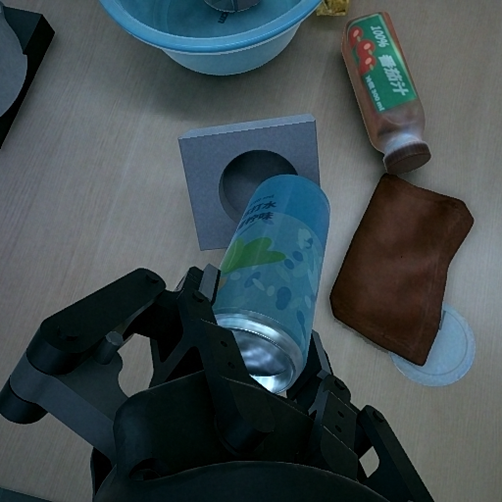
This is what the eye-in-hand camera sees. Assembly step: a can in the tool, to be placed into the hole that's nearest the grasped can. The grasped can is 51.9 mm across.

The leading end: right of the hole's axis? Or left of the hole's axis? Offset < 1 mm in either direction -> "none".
Right
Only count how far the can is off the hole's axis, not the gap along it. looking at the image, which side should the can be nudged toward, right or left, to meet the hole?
left
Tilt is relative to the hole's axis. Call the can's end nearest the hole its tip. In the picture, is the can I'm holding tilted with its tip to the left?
No
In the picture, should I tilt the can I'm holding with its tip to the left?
Yes
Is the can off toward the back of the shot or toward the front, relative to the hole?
Toward the back
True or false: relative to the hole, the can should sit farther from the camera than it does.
False
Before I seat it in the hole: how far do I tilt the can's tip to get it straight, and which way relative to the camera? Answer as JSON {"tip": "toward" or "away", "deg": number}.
{"tip": "away", "deg": 16.0}
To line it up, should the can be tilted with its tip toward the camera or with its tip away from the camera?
Tilt it 16.0° with its tip away from the camera.
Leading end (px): x=290, y=209
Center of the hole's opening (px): x=259, y=191
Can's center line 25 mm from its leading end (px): x=283, y=232
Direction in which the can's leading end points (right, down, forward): [0.24, -0.62, 0.75]
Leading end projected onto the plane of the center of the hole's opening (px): x=289, y=201
